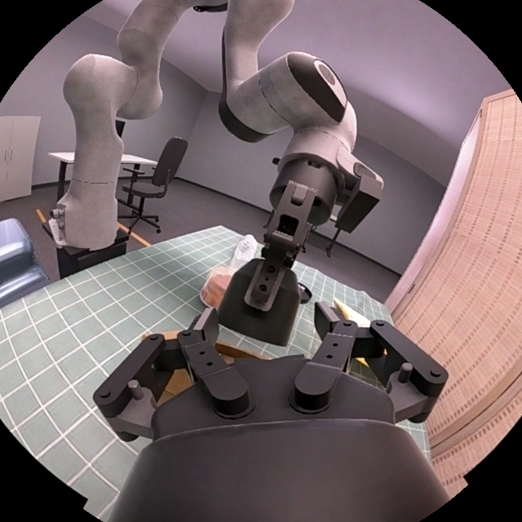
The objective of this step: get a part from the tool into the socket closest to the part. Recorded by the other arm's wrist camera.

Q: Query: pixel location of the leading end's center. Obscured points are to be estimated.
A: [249, 332]
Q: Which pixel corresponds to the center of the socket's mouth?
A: [235, 356]
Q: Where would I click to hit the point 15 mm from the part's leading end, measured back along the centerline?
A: [255, 318]
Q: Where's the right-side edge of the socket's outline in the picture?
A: [274, 368]
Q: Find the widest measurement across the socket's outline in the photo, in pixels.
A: 83
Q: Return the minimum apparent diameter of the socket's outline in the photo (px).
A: 18
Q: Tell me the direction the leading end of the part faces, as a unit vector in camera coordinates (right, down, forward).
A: [-0.35, 0.91, -0.24]
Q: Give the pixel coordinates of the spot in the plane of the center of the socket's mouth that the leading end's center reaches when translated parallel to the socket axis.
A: [241, 356]
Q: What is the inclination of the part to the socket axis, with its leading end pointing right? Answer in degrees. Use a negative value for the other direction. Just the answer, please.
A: -1
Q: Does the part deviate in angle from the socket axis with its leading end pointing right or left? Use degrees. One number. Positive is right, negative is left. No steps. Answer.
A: -1
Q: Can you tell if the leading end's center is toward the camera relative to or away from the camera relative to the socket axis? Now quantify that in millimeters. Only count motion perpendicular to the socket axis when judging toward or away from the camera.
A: Can't tell exactly from this view: somewhere between 3.0 mm toward and 16.0 mm away. I'd look again from closer, or from another side.
